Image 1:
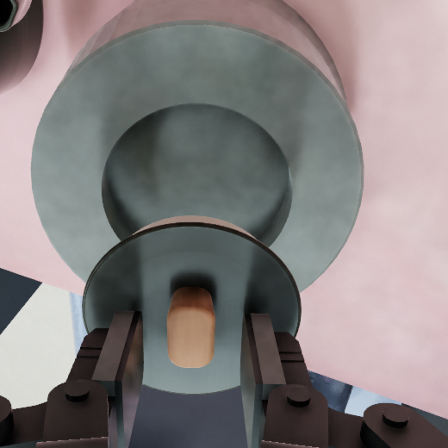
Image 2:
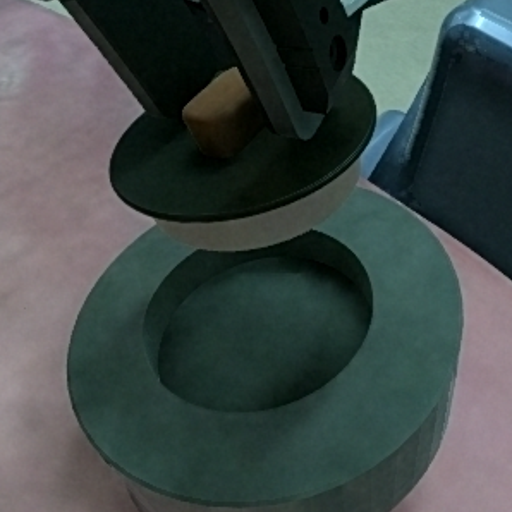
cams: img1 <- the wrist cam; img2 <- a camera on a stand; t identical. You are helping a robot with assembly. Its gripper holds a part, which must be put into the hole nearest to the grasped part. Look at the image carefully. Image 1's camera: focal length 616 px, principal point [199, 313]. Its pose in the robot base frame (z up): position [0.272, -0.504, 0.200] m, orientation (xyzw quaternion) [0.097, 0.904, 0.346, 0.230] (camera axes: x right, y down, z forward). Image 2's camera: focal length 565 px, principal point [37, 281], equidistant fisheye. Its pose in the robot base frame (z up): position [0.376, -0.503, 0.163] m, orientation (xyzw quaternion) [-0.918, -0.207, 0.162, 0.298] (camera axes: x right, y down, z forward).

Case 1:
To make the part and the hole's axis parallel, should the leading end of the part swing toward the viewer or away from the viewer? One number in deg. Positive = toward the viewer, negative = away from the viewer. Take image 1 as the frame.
-0.4
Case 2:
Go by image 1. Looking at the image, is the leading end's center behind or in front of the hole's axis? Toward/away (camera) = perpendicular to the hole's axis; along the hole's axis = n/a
Behind
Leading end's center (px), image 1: [192, 289]
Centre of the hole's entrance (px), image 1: [196, 198]
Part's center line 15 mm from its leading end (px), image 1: [191, 322]
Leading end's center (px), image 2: [253, 175]
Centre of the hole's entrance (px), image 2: [254, 307]
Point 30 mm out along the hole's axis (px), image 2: [224, 217]
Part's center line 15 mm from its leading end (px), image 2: [234, 119]
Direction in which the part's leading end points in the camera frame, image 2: [0.46, 0.68, 0.57]
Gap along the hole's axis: 32.4 mm
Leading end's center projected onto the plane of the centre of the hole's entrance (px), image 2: [282, 274]
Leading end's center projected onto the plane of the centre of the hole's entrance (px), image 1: [195, 231]
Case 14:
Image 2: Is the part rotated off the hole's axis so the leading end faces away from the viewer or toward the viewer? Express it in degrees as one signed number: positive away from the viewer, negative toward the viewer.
-0.7
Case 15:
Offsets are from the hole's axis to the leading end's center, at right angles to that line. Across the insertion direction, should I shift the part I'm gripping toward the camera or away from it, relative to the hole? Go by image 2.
I should shift it toward the camera.
